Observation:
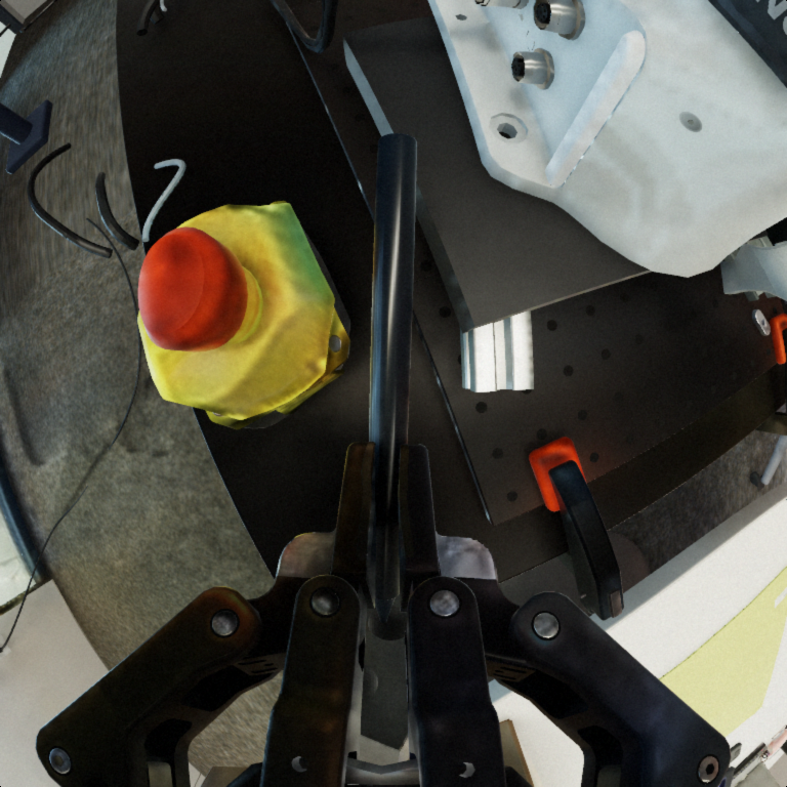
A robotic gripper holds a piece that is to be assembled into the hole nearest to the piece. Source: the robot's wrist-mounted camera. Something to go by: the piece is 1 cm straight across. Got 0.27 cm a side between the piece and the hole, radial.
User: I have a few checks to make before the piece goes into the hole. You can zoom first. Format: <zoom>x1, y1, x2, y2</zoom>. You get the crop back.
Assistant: <zoom>320, 560, 470, 710</zoom>
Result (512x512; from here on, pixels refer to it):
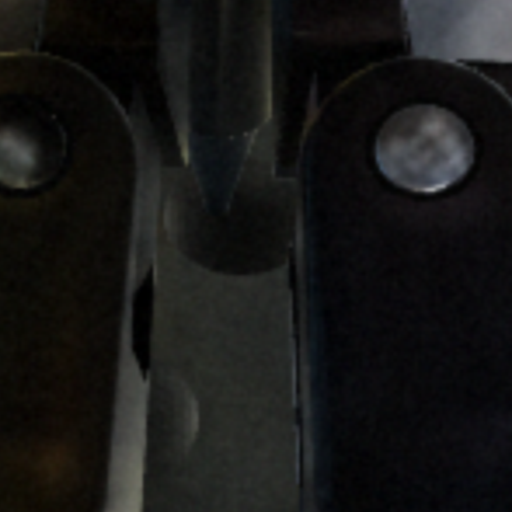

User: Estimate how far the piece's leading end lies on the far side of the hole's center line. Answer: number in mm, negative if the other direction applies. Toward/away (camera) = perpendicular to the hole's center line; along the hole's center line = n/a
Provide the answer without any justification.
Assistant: -1.8

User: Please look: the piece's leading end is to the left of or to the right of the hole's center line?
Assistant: left

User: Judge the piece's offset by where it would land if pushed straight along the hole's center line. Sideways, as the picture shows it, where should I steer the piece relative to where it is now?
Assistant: Further right

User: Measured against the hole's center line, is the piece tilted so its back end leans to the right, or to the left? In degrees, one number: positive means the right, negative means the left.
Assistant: 0.4

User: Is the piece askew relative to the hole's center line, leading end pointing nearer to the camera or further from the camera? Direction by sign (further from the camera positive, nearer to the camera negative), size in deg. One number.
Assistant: -9.6
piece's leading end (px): (216, 210)
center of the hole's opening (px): (240, 214)
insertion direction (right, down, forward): [-0.02, 0.93, 0.36]
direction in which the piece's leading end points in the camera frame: [-0.03, 0.98, 0.20]
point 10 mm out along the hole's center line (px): (242, 157)
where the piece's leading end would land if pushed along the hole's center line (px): (216, 227)
